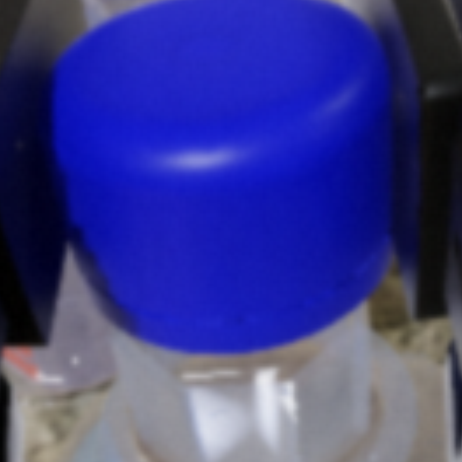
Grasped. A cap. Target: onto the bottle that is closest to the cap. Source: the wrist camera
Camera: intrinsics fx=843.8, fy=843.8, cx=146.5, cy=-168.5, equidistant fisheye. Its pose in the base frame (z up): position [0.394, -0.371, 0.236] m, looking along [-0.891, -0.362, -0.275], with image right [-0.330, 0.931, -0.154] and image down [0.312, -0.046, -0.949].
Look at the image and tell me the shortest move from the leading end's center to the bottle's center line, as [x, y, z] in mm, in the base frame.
[4.8, 1.2, 0.0]
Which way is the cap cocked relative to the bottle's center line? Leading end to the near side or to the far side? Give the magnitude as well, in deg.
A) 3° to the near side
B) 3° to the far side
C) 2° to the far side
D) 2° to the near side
A
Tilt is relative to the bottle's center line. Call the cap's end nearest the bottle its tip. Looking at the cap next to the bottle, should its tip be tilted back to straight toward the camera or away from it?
Its tip should be tilted back away from the camera.
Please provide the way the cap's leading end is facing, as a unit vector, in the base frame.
[0.05, 0.03, -1.00]
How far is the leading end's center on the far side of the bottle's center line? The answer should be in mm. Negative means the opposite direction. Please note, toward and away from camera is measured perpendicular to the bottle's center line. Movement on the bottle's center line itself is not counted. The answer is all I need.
4.9
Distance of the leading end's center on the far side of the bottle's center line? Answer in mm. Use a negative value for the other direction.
4.9
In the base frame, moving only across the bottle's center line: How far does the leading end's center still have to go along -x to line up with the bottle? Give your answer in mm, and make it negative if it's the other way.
-4.8
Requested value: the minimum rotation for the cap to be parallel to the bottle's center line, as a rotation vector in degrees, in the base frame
[-2, 3, 0]
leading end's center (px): (236, 239)
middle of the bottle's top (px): (238, 298)
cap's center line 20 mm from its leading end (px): (208, 54)
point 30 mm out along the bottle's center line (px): (196, 12)
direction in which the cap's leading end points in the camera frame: [0.16, 0.96, 0.22]
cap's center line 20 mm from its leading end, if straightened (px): (211, 60)
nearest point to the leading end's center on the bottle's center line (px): (236, 277)
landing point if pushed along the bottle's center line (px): (239, 260)
